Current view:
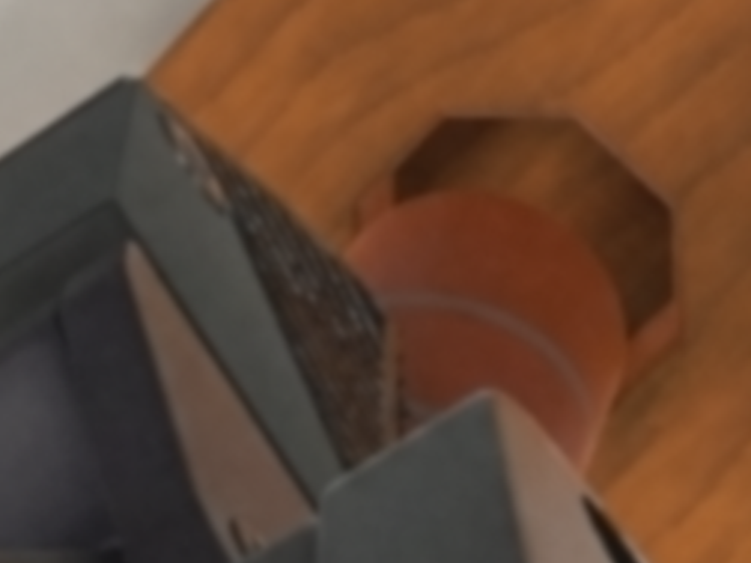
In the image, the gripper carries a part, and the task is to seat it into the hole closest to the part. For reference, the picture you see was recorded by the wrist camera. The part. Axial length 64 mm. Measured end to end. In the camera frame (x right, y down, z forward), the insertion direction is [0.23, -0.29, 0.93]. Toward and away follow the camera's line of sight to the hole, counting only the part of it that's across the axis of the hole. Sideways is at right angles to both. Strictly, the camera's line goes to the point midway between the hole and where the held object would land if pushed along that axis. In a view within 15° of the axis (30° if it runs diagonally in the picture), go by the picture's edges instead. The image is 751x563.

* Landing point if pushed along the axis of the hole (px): [490, 304]
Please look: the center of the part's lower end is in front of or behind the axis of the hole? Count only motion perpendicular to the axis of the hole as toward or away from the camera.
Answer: Behind
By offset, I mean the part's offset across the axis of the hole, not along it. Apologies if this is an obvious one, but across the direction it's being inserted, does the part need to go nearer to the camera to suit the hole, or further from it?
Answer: nearer
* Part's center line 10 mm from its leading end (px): [450, 379]
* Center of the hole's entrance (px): [513, 271]
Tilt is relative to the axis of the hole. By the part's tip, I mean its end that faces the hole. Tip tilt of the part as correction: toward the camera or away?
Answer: As correction, the tip should be tilted 5° away from the camera.
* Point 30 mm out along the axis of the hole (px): [443, 404]
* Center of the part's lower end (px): [478, 326]
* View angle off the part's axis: 27°
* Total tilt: 5°
